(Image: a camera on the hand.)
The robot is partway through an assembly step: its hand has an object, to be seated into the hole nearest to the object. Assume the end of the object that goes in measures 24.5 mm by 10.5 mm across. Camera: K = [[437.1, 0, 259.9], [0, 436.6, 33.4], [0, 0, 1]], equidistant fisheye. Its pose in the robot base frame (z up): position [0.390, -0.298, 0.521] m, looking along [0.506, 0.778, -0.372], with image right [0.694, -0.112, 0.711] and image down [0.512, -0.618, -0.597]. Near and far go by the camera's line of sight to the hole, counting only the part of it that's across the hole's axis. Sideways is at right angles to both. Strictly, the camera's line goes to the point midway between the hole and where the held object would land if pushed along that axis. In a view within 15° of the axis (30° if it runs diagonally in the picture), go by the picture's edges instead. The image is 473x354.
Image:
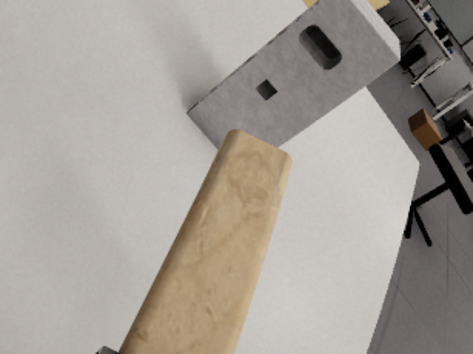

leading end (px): [258, 149]
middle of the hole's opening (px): [320, 47]
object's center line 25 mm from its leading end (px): [238, 203]
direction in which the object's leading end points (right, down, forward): [0.24, -0.44, 0.86]

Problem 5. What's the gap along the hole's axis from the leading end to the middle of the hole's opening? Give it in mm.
Can't tell exactly from this far: probably 114 to 142 mm. A closer look would settle it.
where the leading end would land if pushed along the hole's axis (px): [319, 47]
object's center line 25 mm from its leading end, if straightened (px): [234, 189]

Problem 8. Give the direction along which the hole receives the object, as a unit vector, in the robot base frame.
[0.54, 0.84, 0.00]

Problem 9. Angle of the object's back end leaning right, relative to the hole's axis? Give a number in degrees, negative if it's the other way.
7

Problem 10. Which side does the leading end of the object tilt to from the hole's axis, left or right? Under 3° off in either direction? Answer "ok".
left

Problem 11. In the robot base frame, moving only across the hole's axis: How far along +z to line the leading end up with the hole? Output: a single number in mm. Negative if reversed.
0.0

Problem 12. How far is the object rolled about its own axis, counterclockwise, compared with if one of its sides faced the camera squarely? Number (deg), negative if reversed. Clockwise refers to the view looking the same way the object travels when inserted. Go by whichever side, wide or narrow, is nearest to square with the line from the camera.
-8

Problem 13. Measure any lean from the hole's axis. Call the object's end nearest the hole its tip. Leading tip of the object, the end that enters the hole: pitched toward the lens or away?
Toward the lens

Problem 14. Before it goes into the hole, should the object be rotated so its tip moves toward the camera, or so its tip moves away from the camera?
It should be rotated so its tip moves away from the camera.

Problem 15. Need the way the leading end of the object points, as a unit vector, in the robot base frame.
[0.38, 0.92, 0.12]

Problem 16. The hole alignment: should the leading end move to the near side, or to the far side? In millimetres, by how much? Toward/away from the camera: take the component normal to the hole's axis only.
far side, 0.2 mm

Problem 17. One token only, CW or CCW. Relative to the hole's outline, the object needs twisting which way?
CW

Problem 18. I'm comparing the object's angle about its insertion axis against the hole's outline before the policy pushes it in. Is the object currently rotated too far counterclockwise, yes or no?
Yes.
